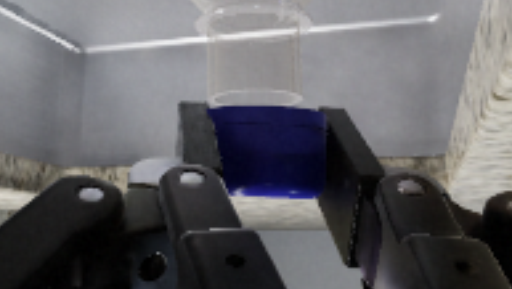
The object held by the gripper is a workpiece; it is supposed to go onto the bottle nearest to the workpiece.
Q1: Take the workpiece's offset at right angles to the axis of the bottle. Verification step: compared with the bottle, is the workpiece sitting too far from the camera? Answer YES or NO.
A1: NO

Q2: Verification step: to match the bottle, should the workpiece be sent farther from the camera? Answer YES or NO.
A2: YES

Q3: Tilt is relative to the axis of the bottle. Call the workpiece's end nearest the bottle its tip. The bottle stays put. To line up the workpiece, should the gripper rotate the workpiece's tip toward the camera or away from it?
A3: Rotate the tip 4° away from the camera.

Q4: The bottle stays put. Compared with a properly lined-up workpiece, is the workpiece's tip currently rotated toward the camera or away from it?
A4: The tip is rotated 4° toward the camera.

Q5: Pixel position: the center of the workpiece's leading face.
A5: [264, 112]

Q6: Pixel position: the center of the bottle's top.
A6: [255, 99]

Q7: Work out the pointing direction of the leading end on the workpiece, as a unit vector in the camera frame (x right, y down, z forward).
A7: [0.04, -0.97, 0.24]

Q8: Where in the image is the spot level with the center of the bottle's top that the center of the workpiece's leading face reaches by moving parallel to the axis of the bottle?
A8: [263, 88]

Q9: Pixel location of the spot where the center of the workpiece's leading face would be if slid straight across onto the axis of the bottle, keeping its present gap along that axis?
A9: [255, 122]
